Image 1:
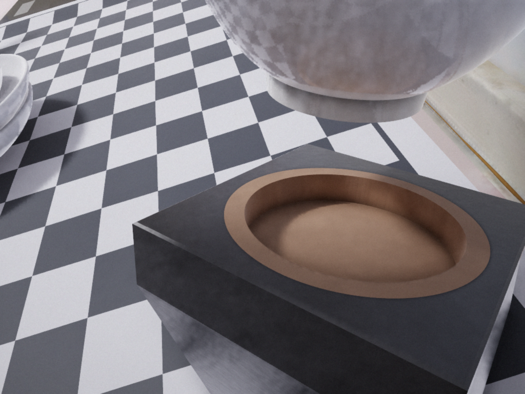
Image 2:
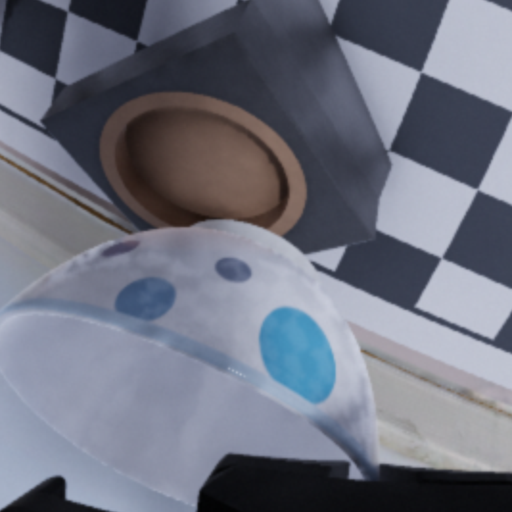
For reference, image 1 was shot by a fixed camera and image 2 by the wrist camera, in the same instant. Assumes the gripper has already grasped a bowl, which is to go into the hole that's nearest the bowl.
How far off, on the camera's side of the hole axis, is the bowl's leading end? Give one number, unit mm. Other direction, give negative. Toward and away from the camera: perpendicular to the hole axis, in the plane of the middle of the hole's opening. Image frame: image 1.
-25.7
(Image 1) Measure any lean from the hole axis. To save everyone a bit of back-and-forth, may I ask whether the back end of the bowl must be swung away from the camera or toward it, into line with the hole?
Away
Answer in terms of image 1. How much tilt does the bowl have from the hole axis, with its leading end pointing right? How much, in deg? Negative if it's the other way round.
-1
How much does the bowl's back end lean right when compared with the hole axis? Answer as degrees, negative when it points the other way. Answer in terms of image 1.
1
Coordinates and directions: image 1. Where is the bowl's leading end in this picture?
(343, 92)
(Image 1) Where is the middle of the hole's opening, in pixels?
(351, 216)
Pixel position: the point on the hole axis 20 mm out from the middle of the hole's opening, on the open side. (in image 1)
(361, 156)
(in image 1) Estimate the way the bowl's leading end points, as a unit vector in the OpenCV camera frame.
[-0.06, 0.84, 0.54]
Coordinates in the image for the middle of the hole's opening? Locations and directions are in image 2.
(199, 179)
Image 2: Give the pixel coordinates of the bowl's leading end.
(247, 274)
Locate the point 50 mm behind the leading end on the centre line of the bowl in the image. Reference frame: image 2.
(188, 399)
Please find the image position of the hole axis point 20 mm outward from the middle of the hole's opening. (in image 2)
(182, 219)
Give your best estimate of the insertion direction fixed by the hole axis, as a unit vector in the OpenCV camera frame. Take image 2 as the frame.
[0.23, -0.61, 0.76]
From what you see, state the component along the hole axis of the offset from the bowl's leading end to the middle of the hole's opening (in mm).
32.4 mm
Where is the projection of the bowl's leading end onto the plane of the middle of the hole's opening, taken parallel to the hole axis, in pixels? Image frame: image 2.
(268, 204)
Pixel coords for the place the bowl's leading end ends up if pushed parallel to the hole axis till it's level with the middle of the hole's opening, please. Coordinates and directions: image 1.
(331, 181)
